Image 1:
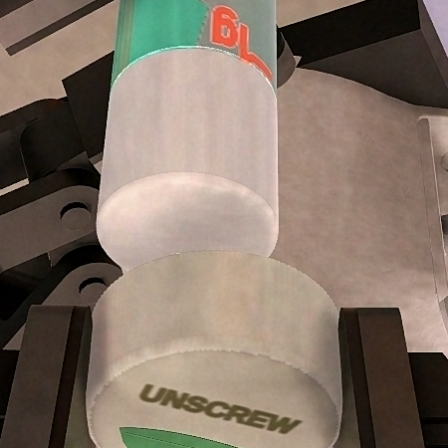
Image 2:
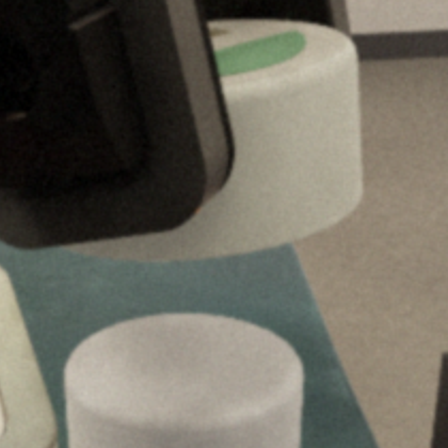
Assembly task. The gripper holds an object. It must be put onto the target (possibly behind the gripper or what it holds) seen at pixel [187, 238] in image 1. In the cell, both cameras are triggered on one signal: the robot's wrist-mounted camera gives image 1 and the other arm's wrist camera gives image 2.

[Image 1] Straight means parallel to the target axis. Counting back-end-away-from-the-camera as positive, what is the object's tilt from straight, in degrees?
-5 degrees
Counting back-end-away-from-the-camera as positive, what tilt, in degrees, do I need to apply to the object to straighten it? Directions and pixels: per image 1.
5 degrees
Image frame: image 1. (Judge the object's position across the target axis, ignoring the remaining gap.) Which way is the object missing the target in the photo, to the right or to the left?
It's missing it to the right.
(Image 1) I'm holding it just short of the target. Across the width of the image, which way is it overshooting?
To the right.
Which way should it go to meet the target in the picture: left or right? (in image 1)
Left
